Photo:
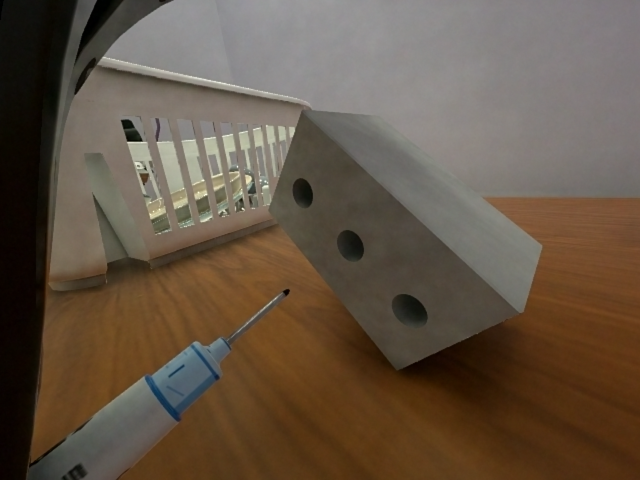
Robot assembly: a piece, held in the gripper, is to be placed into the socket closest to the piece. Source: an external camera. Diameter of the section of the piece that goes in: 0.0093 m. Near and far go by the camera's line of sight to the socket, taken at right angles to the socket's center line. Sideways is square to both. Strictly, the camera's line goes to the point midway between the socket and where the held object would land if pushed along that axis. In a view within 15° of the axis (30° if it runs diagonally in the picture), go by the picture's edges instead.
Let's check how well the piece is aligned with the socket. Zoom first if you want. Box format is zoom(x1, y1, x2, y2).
zoom(130, 160, 380, 410)
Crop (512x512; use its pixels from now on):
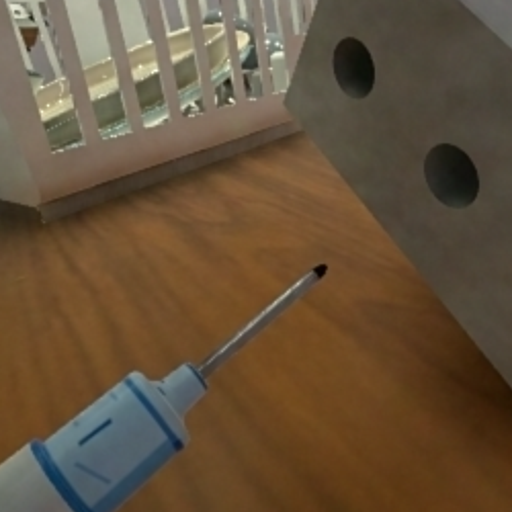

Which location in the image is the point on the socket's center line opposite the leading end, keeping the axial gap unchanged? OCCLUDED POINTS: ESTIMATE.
x=323, y=240

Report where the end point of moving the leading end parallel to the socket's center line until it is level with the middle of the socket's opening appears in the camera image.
x=449, y=198

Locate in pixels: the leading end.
x=325, y=266

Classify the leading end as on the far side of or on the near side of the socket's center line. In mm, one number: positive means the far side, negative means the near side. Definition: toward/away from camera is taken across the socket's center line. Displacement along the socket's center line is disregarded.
2.5

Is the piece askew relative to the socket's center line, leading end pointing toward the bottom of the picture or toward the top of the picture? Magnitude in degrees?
up, 11.1°

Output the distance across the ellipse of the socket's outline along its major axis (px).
69 px

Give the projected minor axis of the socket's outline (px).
50 px

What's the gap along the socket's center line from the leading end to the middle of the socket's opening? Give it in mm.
26.5 mm

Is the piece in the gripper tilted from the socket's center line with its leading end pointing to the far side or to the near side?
near side

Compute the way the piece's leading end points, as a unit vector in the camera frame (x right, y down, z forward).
[0.64, -0.49, 0.60]

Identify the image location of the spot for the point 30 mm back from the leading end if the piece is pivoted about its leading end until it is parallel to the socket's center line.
x=70, y=406

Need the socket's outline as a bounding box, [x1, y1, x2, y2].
[423, 143, 479, 208]

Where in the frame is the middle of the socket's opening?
x=450, y=176
